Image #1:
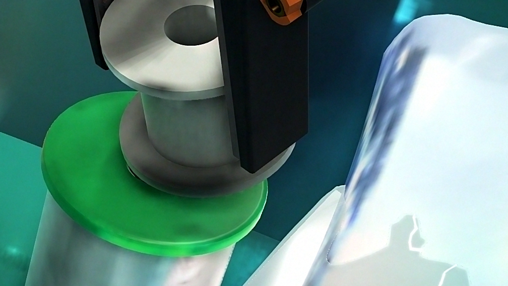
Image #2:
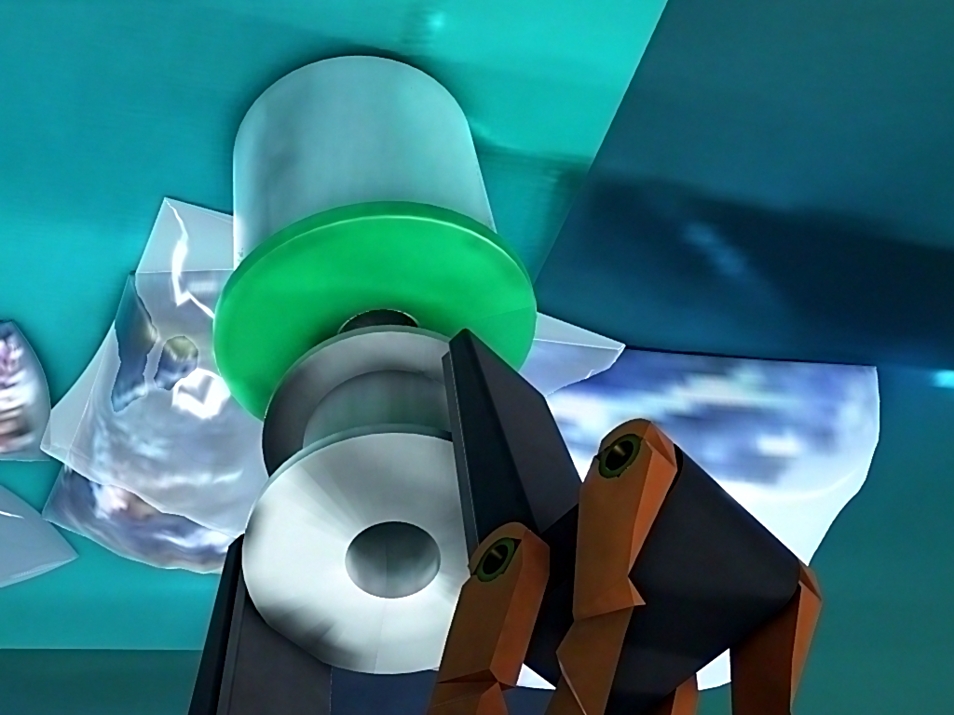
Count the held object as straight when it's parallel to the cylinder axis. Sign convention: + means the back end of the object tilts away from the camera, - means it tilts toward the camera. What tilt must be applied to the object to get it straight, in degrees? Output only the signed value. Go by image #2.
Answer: +19
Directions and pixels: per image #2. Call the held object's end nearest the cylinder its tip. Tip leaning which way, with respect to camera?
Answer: Away from the camera.
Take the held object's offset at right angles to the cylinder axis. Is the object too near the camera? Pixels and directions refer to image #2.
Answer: No
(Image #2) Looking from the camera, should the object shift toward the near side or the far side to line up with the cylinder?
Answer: Near side
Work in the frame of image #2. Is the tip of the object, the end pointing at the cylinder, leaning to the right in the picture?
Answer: Yes
